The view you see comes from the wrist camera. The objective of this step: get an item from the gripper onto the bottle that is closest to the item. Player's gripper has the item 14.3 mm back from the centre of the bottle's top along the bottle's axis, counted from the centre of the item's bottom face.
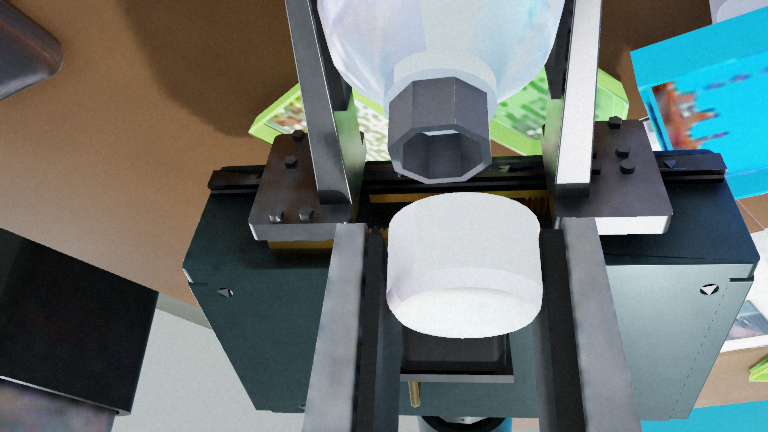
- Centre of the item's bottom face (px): [462, 231]
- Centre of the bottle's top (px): [439, 156]
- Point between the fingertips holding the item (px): [464, 264]
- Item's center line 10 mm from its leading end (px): [464, 294]
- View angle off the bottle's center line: 55°
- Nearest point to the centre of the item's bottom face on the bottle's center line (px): [439, 235]
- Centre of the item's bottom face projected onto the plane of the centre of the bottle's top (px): [461, 152]
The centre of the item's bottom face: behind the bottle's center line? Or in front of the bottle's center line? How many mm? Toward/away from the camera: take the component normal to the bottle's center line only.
0.9 mm in front
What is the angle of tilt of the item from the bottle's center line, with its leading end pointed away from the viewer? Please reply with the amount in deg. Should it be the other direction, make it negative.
1
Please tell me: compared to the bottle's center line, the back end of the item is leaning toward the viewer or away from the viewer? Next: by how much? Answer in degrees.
1° toward
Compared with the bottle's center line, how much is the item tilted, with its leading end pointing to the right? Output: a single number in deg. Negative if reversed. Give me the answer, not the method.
0
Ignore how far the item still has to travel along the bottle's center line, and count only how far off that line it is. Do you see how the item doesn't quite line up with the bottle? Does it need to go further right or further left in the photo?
It needs to go further left.
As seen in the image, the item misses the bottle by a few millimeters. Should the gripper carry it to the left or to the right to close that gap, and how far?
To the left, 3.4 mm
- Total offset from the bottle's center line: 3.5 mm
